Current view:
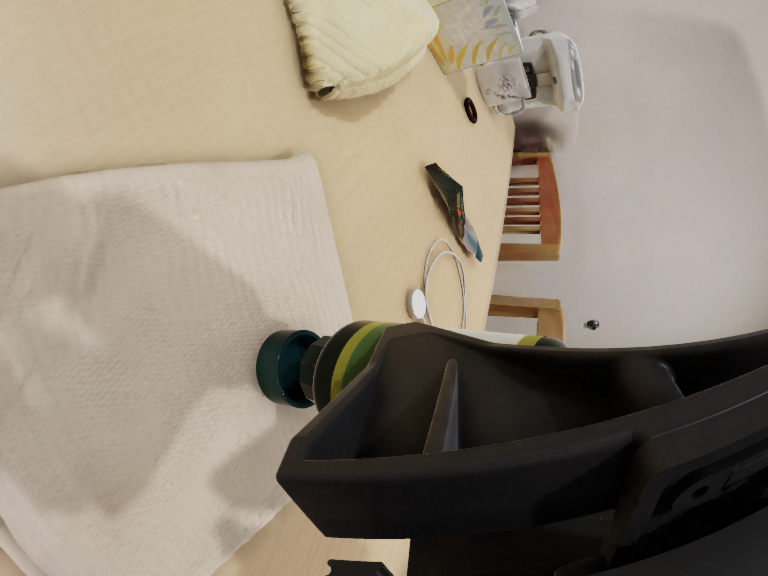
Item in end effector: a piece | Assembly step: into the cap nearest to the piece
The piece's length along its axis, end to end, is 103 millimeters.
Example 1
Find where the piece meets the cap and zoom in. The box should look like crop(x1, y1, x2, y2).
crop(260, 310, 410, 460)
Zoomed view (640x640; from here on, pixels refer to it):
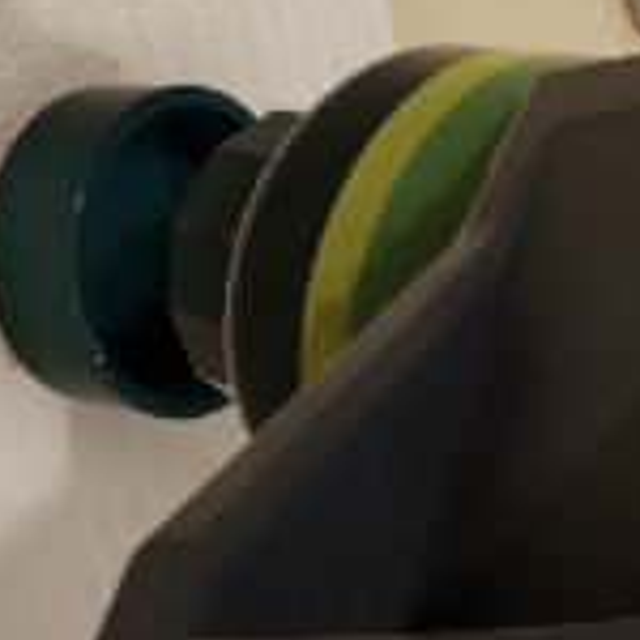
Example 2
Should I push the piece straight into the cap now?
No. Swing the piece's rear end 7.1° toward the top of the picture and 7.6° away from the viewer, pivoting on its leading end. Move the piece 2.2 mm away from the viewer. Then slide it straight in.
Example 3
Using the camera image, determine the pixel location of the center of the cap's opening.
(195, 253)
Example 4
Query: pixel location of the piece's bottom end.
(290, 259)
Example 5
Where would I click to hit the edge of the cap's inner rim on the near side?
(83, 243)
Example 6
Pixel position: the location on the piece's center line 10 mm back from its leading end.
(354, 276)
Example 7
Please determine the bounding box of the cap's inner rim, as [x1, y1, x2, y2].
[83, 103, 291, 403]
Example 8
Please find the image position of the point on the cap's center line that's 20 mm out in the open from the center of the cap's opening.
(330, 265)
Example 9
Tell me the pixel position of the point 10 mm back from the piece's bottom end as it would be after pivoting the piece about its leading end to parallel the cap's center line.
(364, 265)
